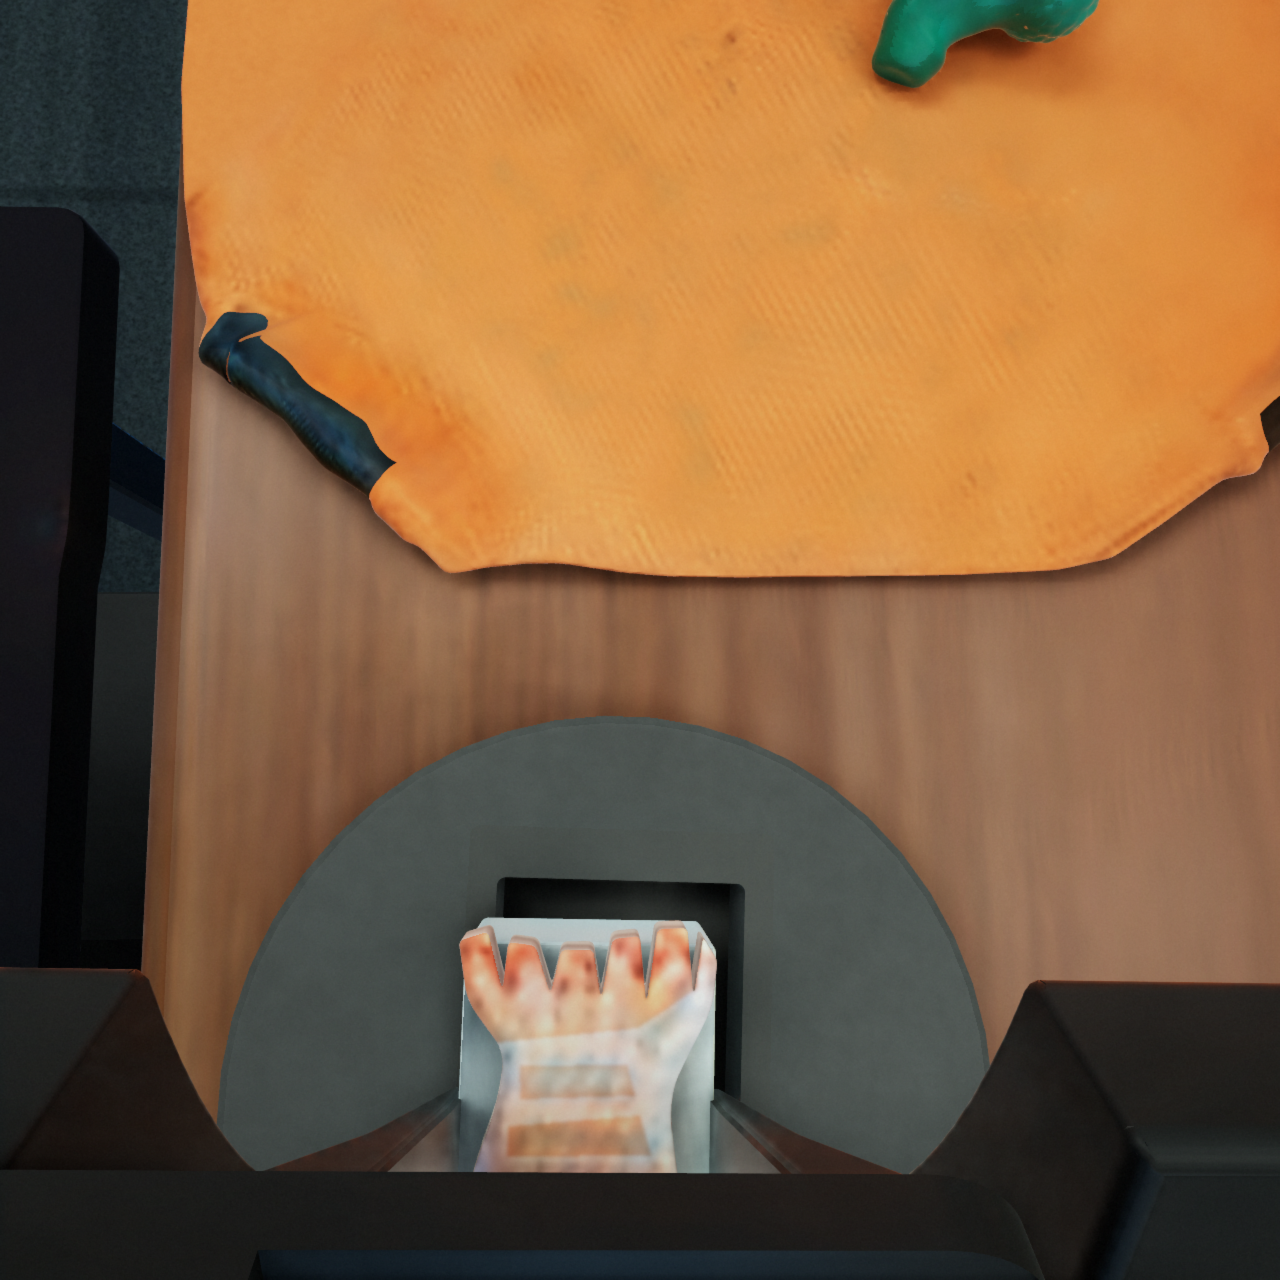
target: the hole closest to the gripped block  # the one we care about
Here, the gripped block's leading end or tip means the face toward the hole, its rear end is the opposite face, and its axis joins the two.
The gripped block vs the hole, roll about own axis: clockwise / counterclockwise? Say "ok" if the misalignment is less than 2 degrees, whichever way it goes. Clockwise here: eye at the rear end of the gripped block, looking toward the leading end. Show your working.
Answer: Across its leading end, its midline runs from [472, 1128] to [696, 1130]
Matched to the hole, that would run from [472, 1127] to [696, 1131]
So it's rolled about 1° counterclockwise
=> ok
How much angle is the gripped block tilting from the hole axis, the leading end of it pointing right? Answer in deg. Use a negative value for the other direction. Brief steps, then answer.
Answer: Leading end at [585, 1129]
10 mm back along its center line: [584, 1154]
If it were straight, that would be at [585, 1154]
The difference has a component of 0.4 px left
At about 6.56 px/mm, that's 0.4 / 6.56 = 0.1 mm
Its rear end leans asin(0.1 / 10) = 1° that way, so its leading end points right
=> 1
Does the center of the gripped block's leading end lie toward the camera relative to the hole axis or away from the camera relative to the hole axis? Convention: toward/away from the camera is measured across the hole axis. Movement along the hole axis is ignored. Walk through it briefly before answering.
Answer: Leading end at [585, 1129], hole at [613, 1105]
Gap along the axis ≈ 1.2 mm
Pushed straight in, it lands at [585, 1126]
Its miss has a component of 18.7 px away from the camera
Scale that way ≈ 6.36 px/mm
Offset = 18.7 / 6.36 = 2.9 mm
=> away
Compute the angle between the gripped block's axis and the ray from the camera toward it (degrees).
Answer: 20
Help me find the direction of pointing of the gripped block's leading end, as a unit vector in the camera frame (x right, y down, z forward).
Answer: [-0.05, 0.11, 0.99]
